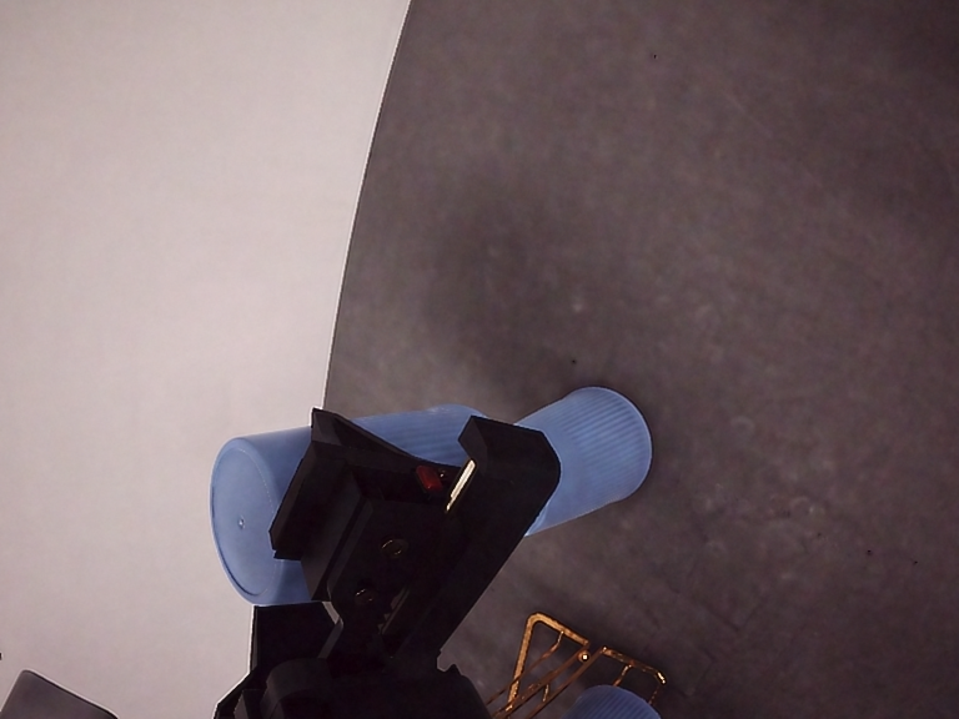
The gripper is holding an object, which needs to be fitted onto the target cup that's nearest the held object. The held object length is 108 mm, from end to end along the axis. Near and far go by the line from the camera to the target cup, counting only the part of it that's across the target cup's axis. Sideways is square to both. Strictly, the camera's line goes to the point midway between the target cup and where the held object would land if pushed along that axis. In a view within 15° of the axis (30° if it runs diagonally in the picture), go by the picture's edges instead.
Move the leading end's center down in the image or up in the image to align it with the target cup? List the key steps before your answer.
Leading end at [451, 492], target cup at [503, 488]
Gap along the axis ≈ 38.4 mm
Pushed straight on, it lands at [501, 473]
Its miss has a component of 15.3 px up in the image
Scale that way ≈ 1.86 px/mm
Offset = 15.3 / 1.86 = 8.2 mm
=> Down
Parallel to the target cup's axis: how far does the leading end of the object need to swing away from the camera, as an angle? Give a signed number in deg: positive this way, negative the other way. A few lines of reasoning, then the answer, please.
If it were straight, the object would be seen about 48° from end-on
It's seen about 41° from end-on
Its back end leans 48 - 41 = 7° towards the camera, so its leading end points away from the camera
=> -7
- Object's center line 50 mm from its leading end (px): [370, 505]
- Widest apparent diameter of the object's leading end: 175 px
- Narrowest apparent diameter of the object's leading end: 134 px
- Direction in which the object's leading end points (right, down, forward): [0.60, 0.09, 0.79]
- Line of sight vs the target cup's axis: 42 degrees
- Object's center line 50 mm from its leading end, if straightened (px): [366, 523]
